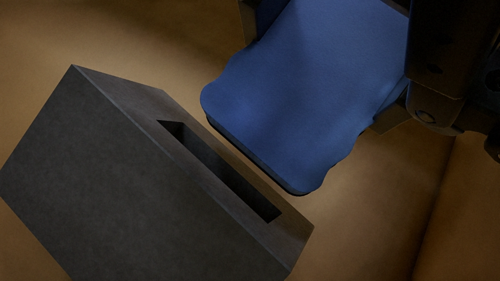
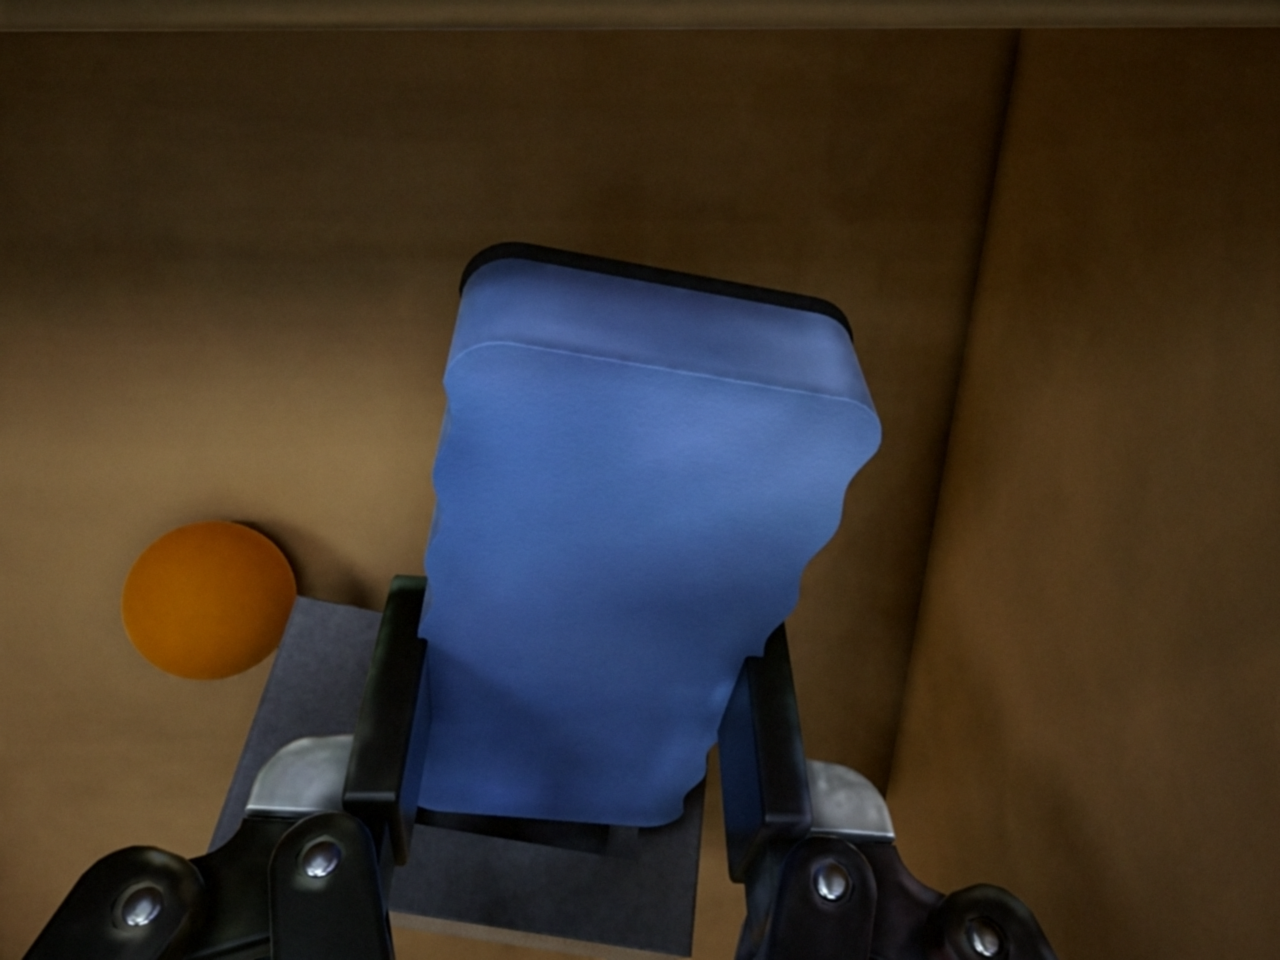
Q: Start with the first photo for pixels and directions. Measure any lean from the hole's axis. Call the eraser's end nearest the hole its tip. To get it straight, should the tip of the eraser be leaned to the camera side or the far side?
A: Lean it 17° to the far side.
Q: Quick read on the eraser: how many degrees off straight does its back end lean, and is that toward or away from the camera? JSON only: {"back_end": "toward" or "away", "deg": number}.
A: {"back_end": "away", "deg": 17}
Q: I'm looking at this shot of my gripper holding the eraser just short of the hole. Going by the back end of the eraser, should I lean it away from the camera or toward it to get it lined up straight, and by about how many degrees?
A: Toward the camera, 17°
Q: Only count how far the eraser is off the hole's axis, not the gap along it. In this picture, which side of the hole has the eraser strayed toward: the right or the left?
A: It has strayed toward the right.
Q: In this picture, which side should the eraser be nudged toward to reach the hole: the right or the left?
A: It should be nudged toward the left.
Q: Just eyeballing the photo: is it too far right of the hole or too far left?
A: It's too far right.
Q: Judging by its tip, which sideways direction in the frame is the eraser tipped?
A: Left
